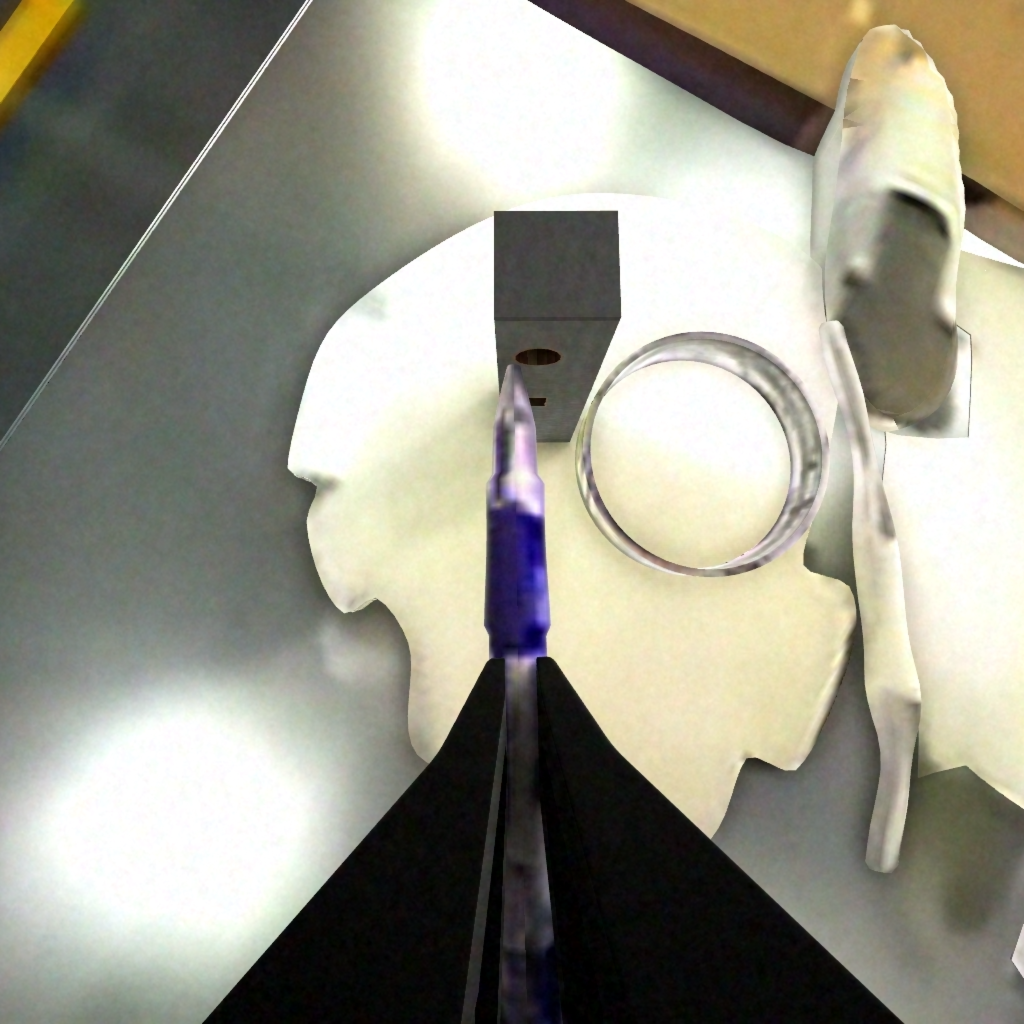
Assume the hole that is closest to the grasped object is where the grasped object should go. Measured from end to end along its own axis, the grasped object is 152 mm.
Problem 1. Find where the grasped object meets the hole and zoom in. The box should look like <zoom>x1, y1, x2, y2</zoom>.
<zoom>370, 320, 590, 540</zoom>
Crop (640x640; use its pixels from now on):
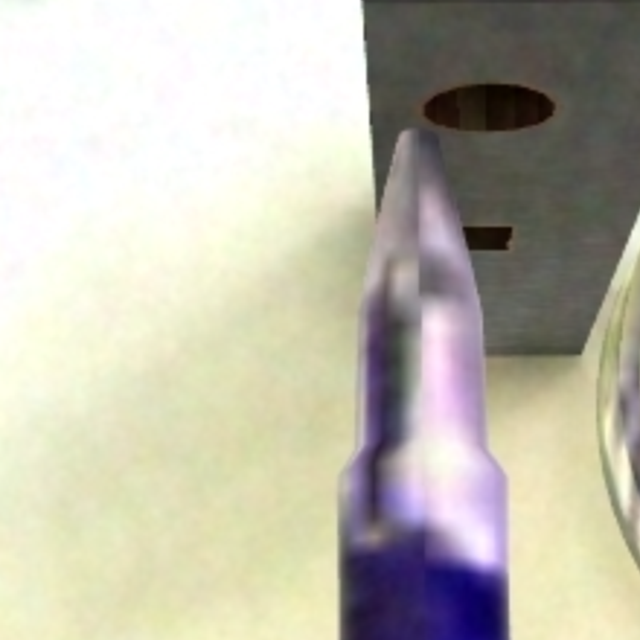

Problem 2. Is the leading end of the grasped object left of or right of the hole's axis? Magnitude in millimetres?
Left, 5 mm

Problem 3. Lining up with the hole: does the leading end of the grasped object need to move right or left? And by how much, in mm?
Right, 5 mm

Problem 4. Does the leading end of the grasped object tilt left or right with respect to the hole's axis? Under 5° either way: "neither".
neither

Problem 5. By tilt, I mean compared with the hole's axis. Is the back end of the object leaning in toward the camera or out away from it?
toward

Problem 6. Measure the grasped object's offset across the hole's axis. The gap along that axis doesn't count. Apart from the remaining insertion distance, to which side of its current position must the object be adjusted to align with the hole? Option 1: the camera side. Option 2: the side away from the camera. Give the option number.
2

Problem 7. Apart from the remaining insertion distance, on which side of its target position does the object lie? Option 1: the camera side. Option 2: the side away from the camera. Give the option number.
1
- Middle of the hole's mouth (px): (488, 110)
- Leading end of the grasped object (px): (417, 135)
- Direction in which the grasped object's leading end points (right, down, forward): [-0.02, -0.98, 0.18]
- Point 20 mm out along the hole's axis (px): (492, 364)
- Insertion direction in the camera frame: [-0.01, -0.99, 0.13]
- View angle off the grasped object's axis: 65°
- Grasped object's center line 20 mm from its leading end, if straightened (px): (419, 399)
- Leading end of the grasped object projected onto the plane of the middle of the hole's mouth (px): (417, 90)
